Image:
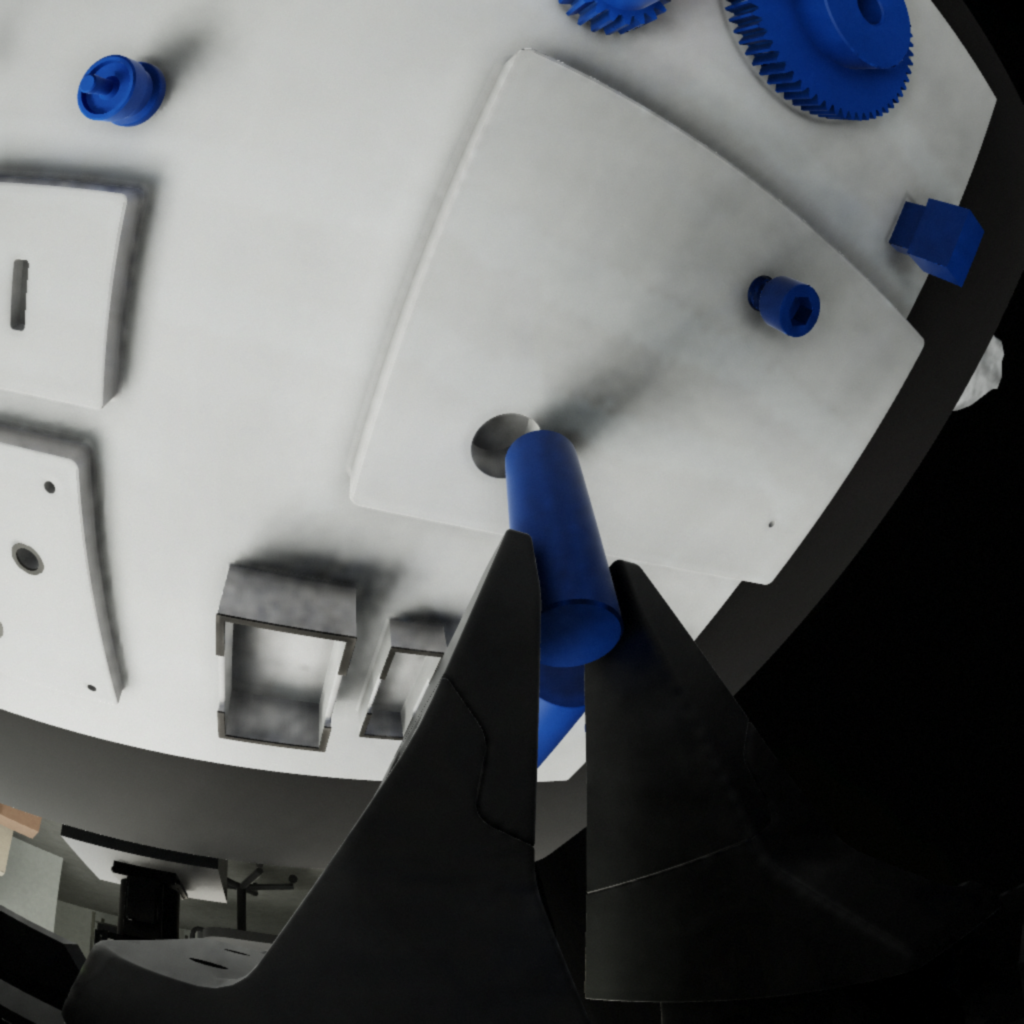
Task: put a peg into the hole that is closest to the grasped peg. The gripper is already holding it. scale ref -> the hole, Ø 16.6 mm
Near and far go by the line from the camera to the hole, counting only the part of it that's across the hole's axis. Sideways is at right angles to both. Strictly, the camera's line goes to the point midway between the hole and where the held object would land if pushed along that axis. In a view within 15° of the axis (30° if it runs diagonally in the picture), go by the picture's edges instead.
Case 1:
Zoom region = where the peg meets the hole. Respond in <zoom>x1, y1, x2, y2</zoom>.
<zoom>420, 340, 710, 630</zoom>
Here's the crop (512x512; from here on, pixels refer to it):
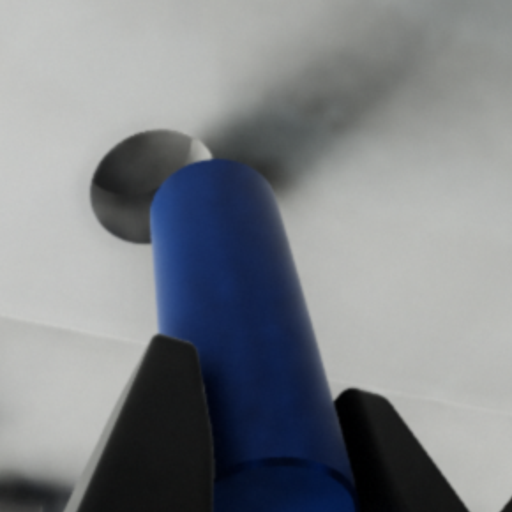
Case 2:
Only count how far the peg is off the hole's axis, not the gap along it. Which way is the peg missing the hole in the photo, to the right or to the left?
It's missing it to the right.
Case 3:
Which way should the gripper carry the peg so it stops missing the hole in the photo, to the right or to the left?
It should carry it to the left.
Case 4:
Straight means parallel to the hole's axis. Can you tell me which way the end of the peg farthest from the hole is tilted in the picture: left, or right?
Left
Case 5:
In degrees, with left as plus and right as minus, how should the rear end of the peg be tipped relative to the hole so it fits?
-10°
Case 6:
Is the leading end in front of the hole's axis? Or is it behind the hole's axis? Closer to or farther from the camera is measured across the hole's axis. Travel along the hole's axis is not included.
behind
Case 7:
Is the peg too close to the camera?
No.
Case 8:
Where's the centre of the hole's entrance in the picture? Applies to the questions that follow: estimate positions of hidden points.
(155, 189)
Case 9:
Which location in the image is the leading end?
(213, 213)
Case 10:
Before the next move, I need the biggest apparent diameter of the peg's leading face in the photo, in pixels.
128
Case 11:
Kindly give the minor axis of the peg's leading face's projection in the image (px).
107
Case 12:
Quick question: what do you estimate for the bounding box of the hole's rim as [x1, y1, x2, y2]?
[91, 130, 217, 243]
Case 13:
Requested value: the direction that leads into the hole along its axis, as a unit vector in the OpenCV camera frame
[-0.22, -0.58, 0.79]
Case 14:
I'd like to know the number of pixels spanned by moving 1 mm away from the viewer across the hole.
6.6
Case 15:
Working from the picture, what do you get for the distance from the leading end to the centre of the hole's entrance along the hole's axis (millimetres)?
6.6
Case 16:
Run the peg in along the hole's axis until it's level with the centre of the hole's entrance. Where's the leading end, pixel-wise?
(200, 188)
